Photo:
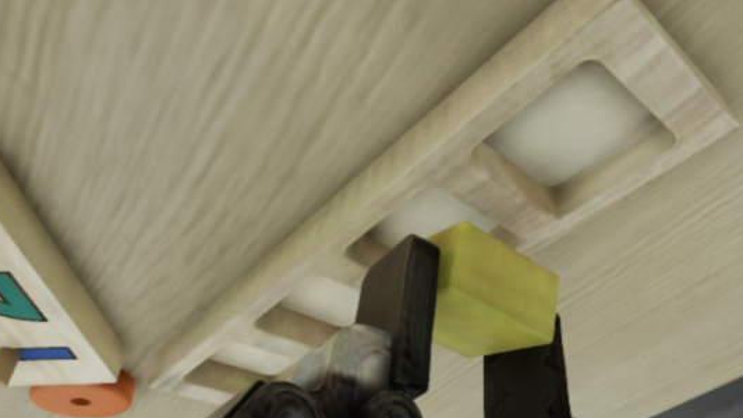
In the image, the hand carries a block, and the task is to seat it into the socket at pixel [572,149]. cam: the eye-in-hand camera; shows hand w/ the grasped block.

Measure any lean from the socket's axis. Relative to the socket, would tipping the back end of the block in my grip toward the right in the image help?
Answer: Yes

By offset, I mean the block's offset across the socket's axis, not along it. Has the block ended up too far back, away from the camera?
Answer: Yes

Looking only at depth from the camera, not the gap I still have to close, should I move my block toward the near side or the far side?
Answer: Toward the near side.

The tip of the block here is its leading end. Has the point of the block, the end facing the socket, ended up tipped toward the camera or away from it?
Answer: Toward the camera

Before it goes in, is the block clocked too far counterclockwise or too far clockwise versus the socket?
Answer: counterclockwise

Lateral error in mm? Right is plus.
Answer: -30.2 mm
